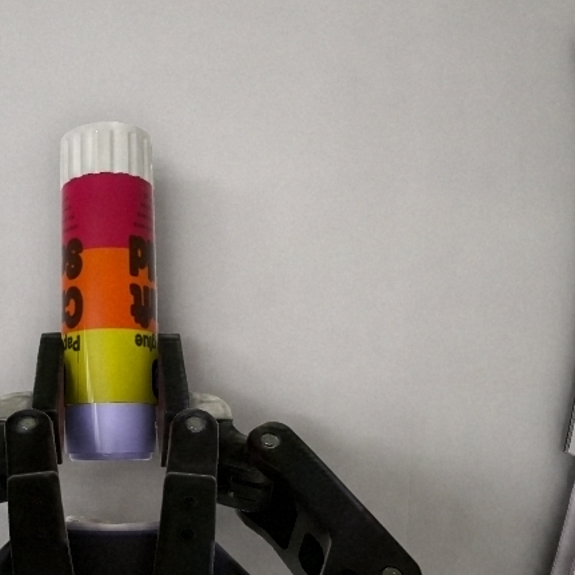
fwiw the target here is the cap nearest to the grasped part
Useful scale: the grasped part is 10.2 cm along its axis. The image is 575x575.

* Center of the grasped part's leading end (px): [111, 460]
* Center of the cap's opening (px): [112, 524]
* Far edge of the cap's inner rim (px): [112, 521]
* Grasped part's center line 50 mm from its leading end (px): [108, 295]
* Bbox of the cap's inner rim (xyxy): [69, 516, 154, 532]
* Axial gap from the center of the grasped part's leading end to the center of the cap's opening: 20 mm
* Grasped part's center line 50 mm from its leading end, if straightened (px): [139, 298]
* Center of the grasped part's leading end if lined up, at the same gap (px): [122, 463]
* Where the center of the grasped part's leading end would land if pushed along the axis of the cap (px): [99, 525]
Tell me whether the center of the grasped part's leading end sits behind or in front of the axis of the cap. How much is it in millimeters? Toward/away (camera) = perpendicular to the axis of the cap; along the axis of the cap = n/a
Unclear from this view: somewhere between 23 mm in front and 1 mm behind. I'd look again from closer, or from another side.
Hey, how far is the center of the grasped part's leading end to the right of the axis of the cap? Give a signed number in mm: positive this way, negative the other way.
-4
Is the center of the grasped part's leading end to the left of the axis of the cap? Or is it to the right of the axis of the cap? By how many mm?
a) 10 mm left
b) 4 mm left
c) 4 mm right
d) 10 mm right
b
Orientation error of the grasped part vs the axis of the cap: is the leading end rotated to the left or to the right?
Right
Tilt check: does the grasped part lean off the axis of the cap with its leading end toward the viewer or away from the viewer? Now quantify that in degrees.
Away, 1°
